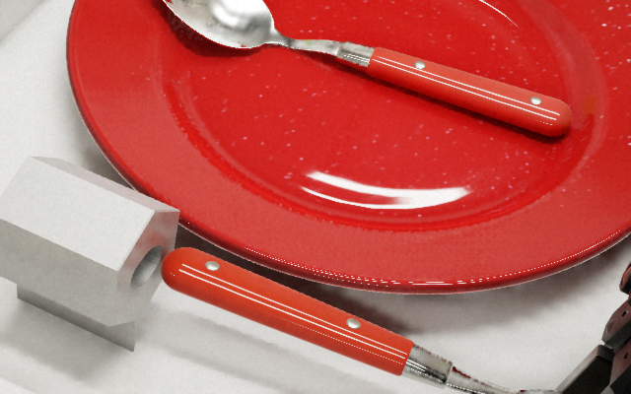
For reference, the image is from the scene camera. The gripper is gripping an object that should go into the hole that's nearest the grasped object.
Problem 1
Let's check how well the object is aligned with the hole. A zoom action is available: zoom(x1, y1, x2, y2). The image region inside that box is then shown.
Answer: zoom(70, 144, 320, 394)
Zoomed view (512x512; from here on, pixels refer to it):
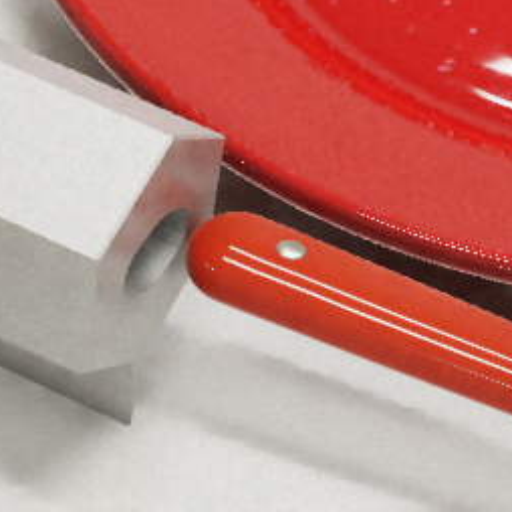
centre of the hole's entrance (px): (156, 253)
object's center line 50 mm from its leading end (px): (472, 352)
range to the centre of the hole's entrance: 40.8 cm
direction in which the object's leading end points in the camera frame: [-0.93, -0.36, 0.12]
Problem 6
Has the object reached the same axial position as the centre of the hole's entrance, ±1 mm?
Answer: yes
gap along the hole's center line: 0.4 mm
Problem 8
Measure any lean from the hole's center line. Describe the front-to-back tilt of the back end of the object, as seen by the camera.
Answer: Leaning away from the camera
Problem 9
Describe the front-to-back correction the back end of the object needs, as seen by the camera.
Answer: Leaning toward the camera
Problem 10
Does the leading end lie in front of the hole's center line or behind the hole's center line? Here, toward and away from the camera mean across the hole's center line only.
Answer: behind
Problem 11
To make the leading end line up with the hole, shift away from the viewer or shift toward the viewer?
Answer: toward
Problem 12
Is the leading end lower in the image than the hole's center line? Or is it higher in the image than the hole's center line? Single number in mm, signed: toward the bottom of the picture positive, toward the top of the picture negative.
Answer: -4.3
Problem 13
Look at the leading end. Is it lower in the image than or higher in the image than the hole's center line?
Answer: higher
